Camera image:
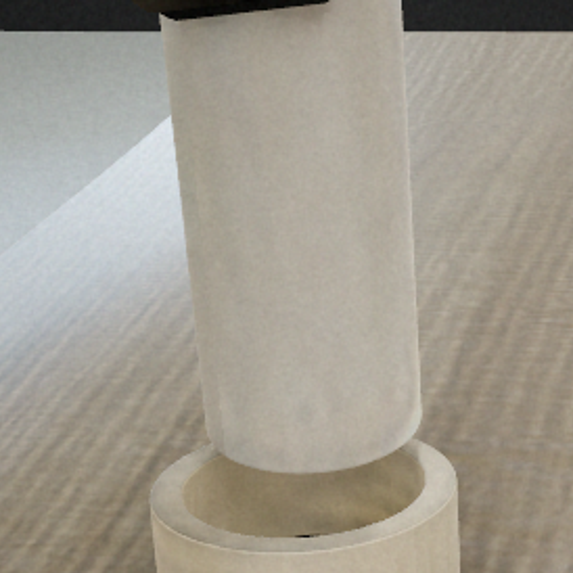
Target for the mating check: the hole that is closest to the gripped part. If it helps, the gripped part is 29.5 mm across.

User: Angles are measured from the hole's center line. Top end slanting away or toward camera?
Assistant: toward
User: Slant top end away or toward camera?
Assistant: away
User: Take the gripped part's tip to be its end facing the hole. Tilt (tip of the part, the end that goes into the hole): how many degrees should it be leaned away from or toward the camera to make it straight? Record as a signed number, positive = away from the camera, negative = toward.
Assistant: -6°
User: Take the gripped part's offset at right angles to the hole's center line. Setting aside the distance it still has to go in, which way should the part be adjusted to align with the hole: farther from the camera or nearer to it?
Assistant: Nearer
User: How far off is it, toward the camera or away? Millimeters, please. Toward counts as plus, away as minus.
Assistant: -9.0 mm
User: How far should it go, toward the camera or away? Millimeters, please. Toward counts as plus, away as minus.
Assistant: +9.0 mm
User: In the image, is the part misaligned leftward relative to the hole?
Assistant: No
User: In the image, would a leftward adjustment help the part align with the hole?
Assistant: Yes
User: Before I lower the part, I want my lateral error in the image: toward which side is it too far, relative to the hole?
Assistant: The right.
